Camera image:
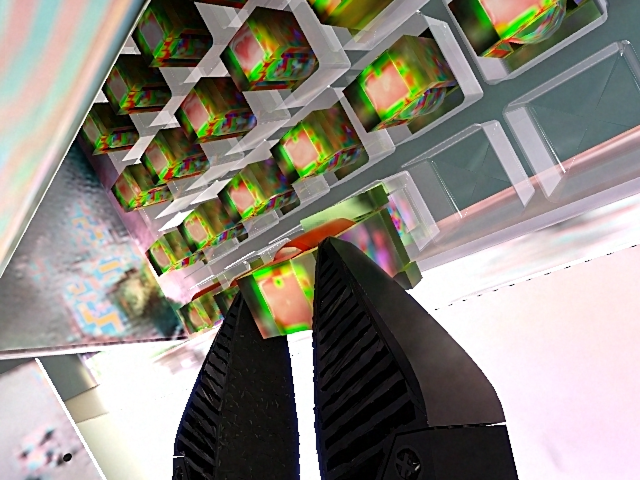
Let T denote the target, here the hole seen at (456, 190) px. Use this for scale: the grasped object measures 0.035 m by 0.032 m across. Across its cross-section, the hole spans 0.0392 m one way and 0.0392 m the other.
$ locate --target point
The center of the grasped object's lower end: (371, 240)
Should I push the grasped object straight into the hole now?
No. Twist the grasped object 5° anticlockwise, as seen from its rear end. Shift the grasped object 17.4 mm to the right and 12.6 mm toward the top of the picture. Then guide it straight in.

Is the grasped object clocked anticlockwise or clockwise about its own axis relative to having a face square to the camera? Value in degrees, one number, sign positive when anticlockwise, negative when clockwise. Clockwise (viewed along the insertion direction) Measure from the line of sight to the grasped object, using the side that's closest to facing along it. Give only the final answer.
-13

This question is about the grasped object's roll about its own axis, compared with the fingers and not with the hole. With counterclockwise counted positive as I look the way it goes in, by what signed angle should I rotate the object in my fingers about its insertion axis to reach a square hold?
7°

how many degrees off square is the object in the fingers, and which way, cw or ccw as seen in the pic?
7° cw
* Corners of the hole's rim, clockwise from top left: (394, 169), (478, 120), (528, 213), (437, 249)
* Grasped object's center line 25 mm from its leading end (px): (336, 264)
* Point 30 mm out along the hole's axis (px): (430, 208)
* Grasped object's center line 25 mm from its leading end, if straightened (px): (335, 264)
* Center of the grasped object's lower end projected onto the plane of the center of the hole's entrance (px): (414, 211)
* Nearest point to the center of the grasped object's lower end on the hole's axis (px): (418, 216)
